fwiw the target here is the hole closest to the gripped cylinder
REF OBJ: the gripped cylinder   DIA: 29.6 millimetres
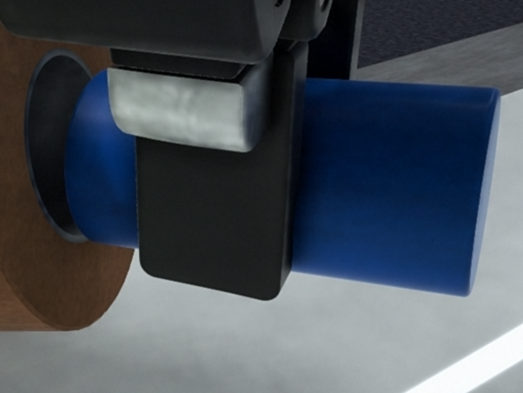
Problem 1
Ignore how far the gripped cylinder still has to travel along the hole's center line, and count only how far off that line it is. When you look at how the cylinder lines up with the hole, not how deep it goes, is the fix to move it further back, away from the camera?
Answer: No
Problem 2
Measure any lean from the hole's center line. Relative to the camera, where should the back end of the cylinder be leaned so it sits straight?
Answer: Away from the camera
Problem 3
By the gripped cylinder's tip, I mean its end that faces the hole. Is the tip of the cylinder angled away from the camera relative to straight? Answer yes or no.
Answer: yes
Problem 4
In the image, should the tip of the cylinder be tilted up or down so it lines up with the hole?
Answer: down
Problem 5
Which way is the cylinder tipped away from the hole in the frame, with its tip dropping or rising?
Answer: rising
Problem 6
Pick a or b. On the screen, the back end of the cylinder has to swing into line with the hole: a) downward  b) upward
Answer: b
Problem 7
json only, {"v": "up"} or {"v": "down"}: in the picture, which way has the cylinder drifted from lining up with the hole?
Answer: {"v": "down"}
